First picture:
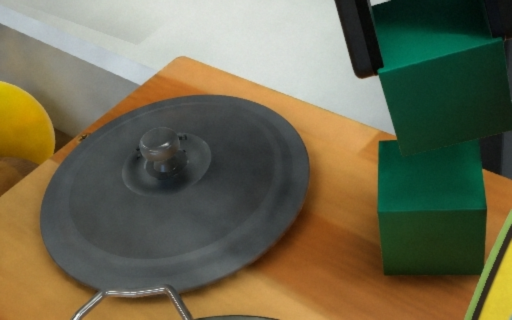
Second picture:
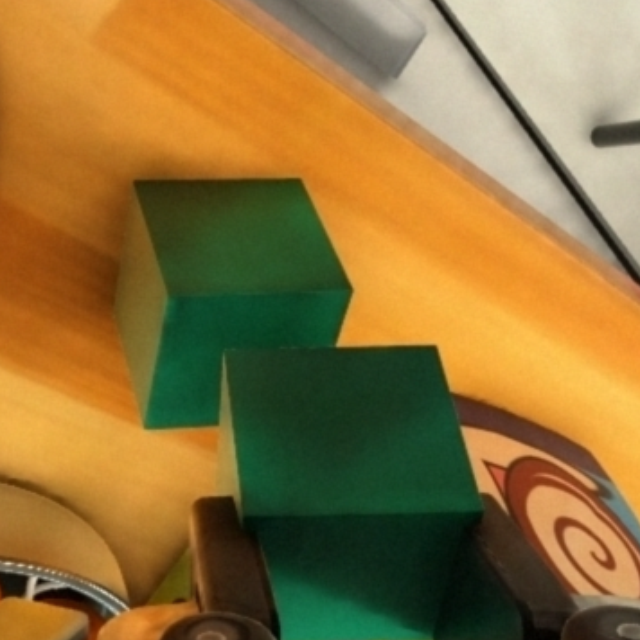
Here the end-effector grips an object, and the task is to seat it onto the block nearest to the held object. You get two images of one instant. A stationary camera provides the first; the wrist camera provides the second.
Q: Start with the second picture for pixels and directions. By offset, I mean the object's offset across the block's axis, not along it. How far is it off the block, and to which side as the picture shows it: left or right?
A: 7.6 mm to the right
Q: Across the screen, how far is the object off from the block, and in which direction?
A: 7.6 mm to the right
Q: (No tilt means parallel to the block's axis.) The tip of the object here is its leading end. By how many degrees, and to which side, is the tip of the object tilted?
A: 9° to the right
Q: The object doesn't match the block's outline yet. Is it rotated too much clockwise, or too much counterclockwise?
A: It's rotated too much counterclockwise.
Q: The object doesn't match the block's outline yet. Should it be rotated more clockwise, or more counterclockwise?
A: It should be rotated more clockwise.
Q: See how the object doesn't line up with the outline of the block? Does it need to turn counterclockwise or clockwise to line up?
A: clockwise
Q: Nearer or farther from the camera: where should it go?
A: farther
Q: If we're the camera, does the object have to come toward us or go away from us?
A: away from us
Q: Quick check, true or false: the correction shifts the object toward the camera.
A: False
